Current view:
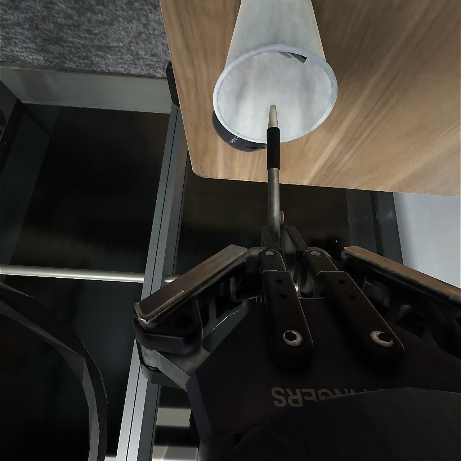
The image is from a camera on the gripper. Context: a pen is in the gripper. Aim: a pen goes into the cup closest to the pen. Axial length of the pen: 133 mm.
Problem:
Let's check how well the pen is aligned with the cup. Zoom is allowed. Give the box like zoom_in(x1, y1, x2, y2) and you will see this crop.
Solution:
zoom_in(180, 0, 410, 230)
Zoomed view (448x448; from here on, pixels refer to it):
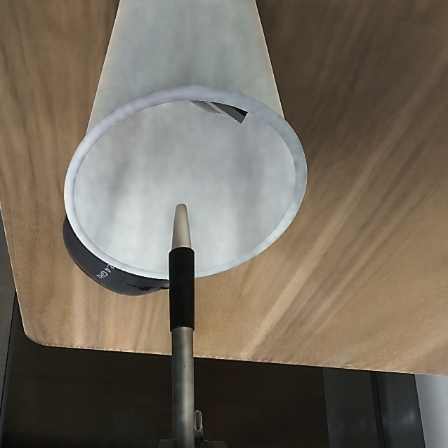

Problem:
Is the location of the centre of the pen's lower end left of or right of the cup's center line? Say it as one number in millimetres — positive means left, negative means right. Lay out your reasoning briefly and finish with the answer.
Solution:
Leading end at (181, 206), cup at (180, 207)
Gap along the axis ≈ 1.1 mm
Pushed straight in, it lands at (181, 204)
Its miss has a component of 0.6 px right
Scale that way ≈ 2.67 px/mm
Offset = 0.6 / 2.67 = 0.2 mm
Answer: -0.2

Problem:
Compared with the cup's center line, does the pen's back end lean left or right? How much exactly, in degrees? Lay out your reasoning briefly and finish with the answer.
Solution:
Leading end at (181, 206)
50 mm back along its center line: (182, 334)
If it were straight, that would be at (180, 322)
The difference has a component of 2.5 px right
At about 2.84 px/mm, that's 2.5 / 2.84 = 0.9 mm
Its back end leans asin(0.9 / 50) = 1° that way, so its leading end points left
Answer: 1° right

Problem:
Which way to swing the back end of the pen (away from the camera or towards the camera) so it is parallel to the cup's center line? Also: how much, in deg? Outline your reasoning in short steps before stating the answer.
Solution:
Leading end at (181, 206)
50 mm back along its center line: (182, 334)
If it were straight, that would be at (180, 322)
The difference has a component of 14.0 px away from the camera
At about 1.49 px/mm, that's 14.0 / 1.49 = 9.4 mm
Its back end leans asin(9.4 / 50) = 11° that way, so its leading end points towards the camera
Answer: 11° towards

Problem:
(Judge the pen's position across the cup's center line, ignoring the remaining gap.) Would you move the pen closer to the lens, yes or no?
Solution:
No

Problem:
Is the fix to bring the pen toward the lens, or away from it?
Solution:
Away from the lens, 1.4 mm.

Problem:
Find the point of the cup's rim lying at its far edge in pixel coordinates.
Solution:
(179, 276)

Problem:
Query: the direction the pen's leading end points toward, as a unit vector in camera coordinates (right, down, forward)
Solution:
[0.01, -0.99, 0.12]

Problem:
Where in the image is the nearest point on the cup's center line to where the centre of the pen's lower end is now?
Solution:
(180, 209)
